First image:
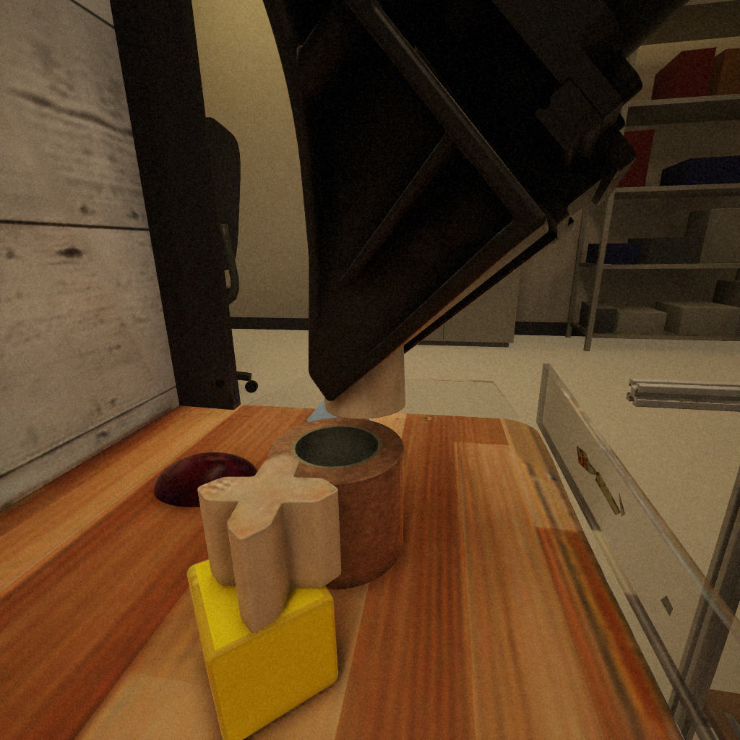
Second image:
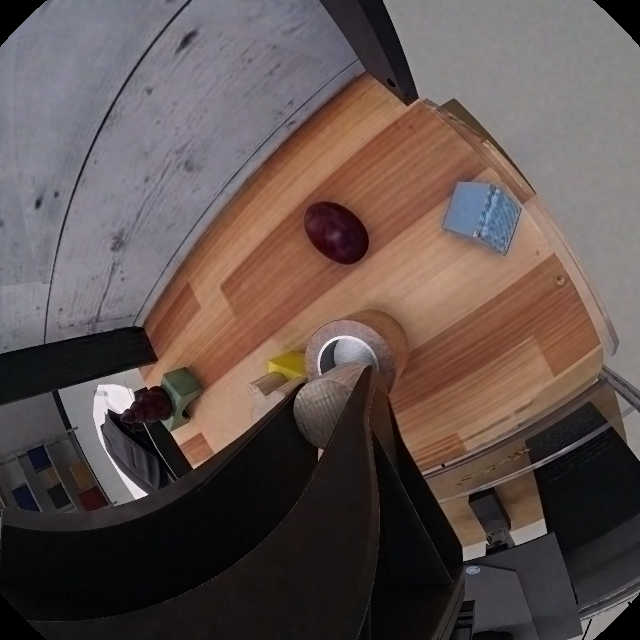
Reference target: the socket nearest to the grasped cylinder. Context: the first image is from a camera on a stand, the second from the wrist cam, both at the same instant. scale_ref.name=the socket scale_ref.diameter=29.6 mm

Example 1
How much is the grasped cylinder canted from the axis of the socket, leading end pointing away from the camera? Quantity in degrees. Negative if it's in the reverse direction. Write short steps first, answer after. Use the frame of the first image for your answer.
Leading end at x=365, y=405
10 mm back along its center line: x=363, y=378
If it were straight, that would be at x=364, y=379
The difference has a component of 0.8 px away from the camera
At about 0.93 px/mm, that's 0.8 / 0.93 = 0.9 mm
Its tail end leans asin(0.9 / 10) = 5° that way, so its leading end points towards the camera
Answer: -5
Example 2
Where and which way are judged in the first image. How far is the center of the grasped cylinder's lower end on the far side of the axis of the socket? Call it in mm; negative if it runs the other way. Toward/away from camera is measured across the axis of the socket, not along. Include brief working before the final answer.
The first image: leading end at x=365, y=405, socket at x=336, y=444
The second image: leading end at x=354, y=392, socket at x=347, y=368
Let g be the gap along the axis, d the offset away from the first image's camera, and s the offset to the right in the first image
s ≈ 10.6 mm
In the first image it looks 12.8 mm out along the axis: 0.88 g + 0.47 d - 0.02 s = 12.8
In the second image it looks 4.4 mm out along the axis: 0.46 g - 0.88 d - 0.1 s = 4.4
Solving: g = 14.1 mm, d = 1.2 mm
Answer: +1.2
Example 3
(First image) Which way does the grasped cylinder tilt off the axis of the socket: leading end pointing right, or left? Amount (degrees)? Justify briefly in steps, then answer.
Leading end at x=365, y=405
10 mm back along its center line: x=363, y=378
If it were straight, that would be at x=364, y=379
The difference has a component of 0.8 px left
At about 2.88 px/mm, that's 0.8 / 2.88 = 0.3 mm
Its tail end leans asin(0.3 / 10) = 2° that way, so its leading end points right
Answer: right, 2°
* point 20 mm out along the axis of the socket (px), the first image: x=334, y=392
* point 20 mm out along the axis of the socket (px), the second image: x=330, y=381
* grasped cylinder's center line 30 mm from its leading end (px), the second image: x=328, y=417
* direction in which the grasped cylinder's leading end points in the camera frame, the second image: [0.41, -0.07, 0.91]
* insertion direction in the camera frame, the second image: [0.44, -0.15, 0.89]
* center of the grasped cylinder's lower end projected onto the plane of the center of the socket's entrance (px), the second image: x=364, y=381
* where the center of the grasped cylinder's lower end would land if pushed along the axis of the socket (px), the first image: x=366, y=441
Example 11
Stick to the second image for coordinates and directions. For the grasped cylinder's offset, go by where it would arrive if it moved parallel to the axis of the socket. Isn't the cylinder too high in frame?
No
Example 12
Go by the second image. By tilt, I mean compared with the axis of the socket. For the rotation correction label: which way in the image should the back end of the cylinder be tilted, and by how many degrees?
Left, 2°
